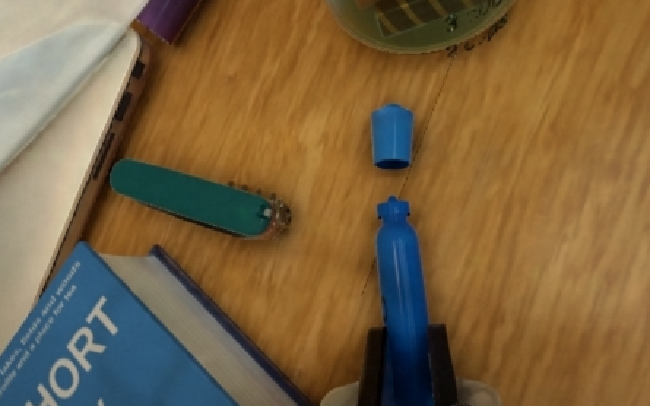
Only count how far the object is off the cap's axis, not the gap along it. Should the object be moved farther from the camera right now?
Yes
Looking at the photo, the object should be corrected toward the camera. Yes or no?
No
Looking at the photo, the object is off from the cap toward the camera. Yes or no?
Yes
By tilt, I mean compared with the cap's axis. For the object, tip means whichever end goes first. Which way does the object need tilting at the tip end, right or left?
Right
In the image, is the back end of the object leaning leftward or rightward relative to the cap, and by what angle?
Rightward, 7°
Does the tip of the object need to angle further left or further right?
Further right
